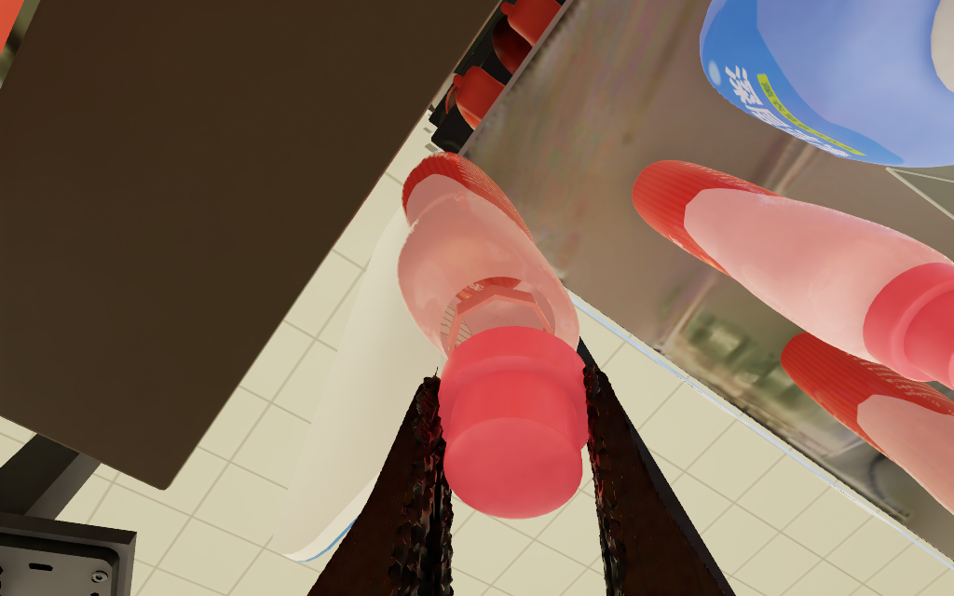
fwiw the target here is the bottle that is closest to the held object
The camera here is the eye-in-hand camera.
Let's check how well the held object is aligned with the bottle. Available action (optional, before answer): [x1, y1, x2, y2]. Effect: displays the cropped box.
[380, 250, 640, 510]
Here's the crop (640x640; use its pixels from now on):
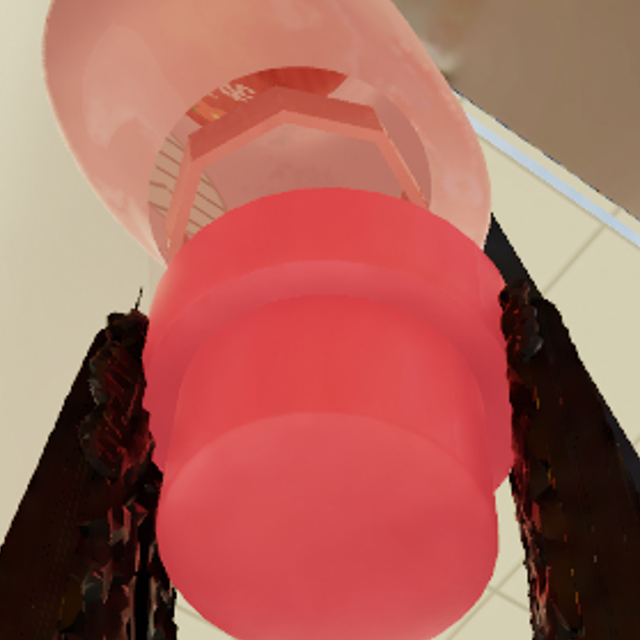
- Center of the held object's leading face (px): x=331, y=347
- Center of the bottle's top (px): x=299, y=231
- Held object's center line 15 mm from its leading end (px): x=328, y=450
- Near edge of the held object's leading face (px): x=284, y=191
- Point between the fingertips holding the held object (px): x=327, y=329
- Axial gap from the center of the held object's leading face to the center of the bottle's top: 26 mm
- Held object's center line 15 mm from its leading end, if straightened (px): x=357, y=436
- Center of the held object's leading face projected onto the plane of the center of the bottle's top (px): x=297, y=230

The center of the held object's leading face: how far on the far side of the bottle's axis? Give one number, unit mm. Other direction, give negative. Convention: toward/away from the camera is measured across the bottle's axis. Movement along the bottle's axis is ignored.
0

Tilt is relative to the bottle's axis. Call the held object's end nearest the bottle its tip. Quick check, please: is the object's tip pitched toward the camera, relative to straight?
Yes

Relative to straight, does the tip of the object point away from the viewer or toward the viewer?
toward

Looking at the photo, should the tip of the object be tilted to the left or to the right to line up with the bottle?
To the left.

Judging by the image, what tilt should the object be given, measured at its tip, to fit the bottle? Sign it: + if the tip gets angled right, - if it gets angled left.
-11°
